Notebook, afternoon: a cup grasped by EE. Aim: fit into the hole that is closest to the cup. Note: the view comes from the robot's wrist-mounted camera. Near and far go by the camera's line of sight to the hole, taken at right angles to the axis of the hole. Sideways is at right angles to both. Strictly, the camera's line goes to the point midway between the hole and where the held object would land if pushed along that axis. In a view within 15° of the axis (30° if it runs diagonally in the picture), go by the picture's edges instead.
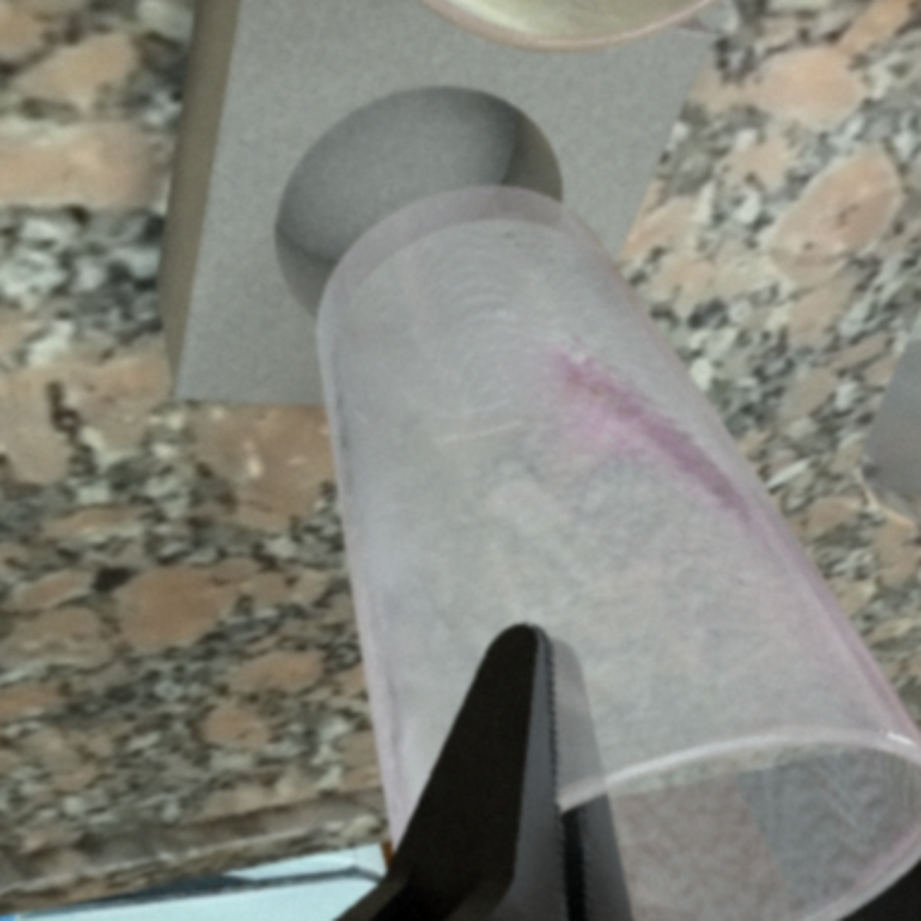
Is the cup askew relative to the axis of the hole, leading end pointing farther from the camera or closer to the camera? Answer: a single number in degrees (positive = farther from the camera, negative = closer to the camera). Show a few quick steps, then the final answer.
Leading end at (461, 308)
50 mm back along its center line: (536, 505)
If it were straight, that would be at (549, 494)
The difference has a component of 4.8 px farther from the camera
At about 4.17 px/mm, that's 4.8 / 4.17 = 1.2 mm
Its rear end leans asin(1.2 / 50) = 1° that way, so its leading end points closer to the camera
So: -1

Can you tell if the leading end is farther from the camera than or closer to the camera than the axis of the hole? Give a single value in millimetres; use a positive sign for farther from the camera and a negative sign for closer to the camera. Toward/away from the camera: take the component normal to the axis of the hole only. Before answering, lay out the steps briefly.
Leading end at (461, 308), hole at (421, 226)
Gap along the axis ≈ 32.6 mm
Pushed straight in, it lands at (418, 216)
Its miss has a component of 10.5 px closer to the camera
Scale that way ≈ 4.03 px/mm
Offset = 10.5 / 4.03 = 2.6 mm
So: -2.6

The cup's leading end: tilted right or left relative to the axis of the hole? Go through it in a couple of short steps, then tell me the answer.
Leading end at (461, 308)
50 mm back along its center line: (536, 505)
If it were straight, that would be at (549, 494)
The difference has a component of 15.8 px left
At about 6.45 px/mm, that's 15.8 / 6.45 = 2.4 mm
Its rear end leans asin(2.4 / 50) = 3° that way, so its leading end points right
So: right

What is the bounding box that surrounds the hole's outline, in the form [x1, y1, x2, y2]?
[275, 86, 562, 345]

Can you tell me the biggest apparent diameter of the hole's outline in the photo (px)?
299

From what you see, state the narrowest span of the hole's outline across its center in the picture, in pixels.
245

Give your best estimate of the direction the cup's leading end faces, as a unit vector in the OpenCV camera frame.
[-0.20, -0.70, 0.69]

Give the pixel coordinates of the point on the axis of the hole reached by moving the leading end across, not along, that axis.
(464, 318)
